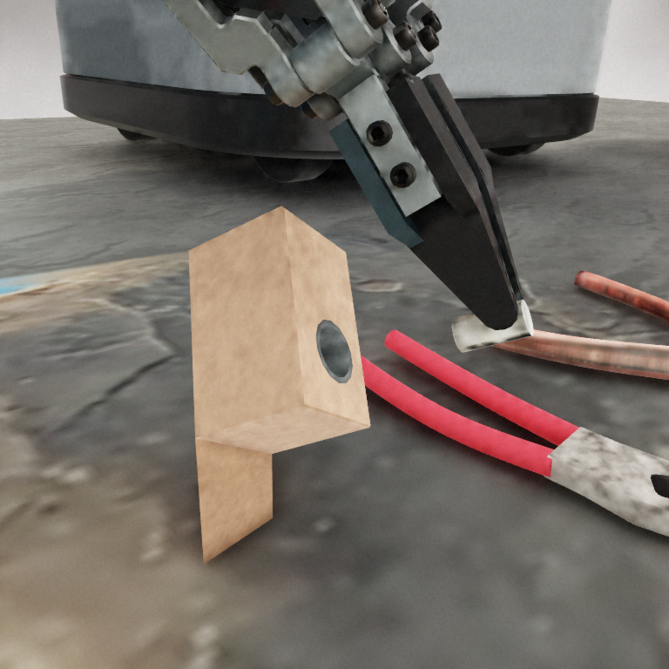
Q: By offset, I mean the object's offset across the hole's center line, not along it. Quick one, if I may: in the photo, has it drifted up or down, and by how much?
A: Down, 6.2 mm

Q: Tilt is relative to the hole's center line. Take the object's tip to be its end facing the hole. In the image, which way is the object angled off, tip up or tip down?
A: Tip up

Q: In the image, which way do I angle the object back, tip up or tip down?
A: Tip down

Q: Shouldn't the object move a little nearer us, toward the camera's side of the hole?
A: Yes
